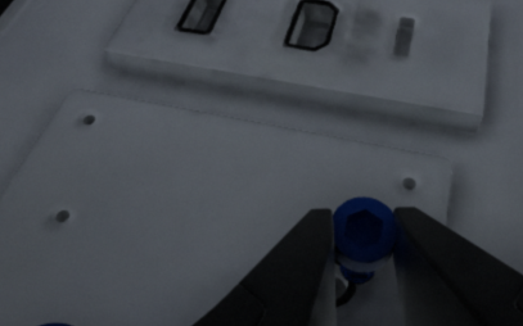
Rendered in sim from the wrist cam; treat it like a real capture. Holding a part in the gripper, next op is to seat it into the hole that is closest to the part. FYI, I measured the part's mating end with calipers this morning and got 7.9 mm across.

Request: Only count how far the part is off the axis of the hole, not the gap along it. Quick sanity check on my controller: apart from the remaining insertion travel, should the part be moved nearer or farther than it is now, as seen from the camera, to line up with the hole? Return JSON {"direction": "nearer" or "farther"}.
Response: {"direction": "nearer"}
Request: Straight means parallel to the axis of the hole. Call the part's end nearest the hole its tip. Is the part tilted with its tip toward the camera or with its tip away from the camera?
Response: It's tilted 8° with its tip away from the camera.
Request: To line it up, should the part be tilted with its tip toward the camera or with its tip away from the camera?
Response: Tilt it 8° with its tip toward the camera.
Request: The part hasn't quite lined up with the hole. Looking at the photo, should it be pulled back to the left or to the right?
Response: It should be pulled back to the left.
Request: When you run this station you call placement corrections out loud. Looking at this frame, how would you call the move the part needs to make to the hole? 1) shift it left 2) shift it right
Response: 1
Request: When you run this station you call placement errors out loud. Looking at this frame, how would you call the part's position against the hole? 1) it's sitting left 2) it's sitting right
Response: 2
